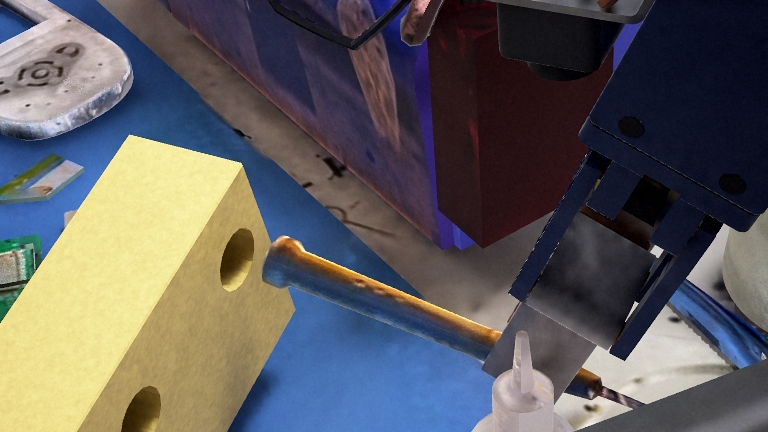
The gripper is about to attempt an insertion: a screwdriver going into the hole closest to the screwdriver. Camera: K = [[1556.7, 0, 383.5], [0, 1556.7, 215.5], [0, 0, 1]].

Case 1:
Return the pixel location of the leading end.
[270, 257]

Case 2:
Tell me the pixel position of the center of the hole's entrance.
[237, 259]

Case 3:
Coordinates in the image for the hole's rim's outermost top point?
[246, 227]

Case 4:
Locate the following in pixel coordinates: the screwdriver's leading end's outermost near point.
[262, 255]

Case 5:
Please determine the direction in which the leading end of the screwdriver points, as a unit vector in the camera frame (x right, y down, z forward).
[-0.91, -0.35, 0.24]

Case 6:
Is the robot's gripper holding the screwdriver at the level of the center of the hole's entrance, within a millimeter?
No

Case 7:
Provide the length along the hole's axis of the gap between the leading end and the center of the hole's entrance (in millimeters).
8

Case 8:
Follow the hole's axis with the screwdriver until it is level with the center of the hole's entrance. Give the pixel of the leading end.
[247, 251]

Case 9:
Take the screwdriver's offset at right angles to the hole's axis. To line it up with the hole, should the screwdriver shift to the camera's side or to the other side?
the camera's side

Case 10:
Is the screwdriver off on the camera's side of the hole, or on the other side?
the other side

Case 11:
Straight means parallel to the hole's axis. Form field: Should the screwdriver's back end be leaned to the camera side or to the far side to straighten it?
The back end should be leaned 9° to the camera side.

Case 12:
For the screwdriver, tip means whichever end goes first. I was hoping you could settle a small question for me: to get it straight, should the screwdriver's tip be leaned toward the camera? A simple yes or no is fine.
No
